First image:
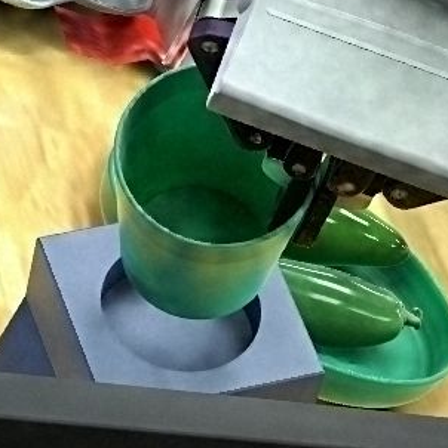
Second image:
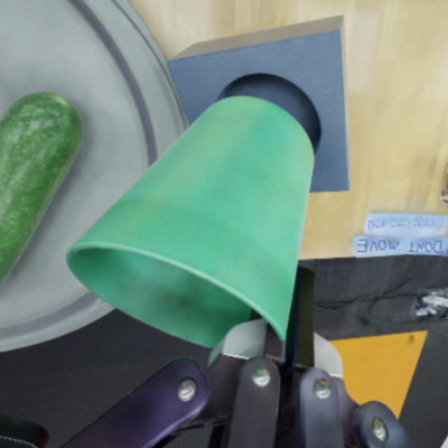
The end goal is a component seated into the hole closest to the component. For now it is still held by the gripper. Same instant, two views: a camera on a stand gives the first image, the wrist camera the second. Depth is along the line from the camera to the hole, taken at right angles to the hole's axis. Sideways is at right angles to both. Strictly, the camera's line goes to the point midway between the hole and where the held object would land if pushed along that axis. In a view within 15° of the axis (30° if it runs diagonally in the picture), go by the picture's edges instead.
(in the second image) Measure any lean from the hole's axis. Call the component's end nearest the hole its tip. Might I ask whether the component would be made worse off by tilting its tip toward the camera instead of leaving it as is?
Yes
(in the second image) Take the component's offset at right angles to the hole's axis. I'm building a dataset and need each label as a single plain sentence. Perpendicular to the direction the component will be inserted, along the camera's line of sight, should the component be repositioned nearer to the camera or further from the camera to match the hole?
It should be repositioned further from the camera.
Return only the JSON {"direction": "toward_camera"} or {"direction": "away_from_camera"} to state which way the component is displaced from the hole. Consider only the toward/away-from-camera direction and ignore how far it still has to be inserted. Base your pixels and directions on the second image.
{"direction": "toward_camera"}
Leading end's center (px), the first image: [196, 252]
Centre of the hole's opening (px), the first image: [181, 304]
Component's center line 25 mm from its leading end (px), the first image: [202, 224]
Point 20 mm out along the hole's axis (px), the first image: [189, 274]
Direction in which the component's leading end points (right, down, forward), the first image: [-0.08, 0.43, 0.90]
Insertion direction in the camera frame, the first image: [-0.14, 0.60, 0.79]
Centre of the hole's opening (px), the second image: [265, 132]
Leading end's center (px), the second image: [256, 149]
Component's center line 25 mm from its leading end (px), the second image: [238, 185]
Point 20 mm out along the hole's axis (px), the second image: [256, 149]
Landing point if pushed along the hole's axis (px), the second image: [268, 124]
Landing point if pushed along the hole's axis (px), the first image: [184, 294]
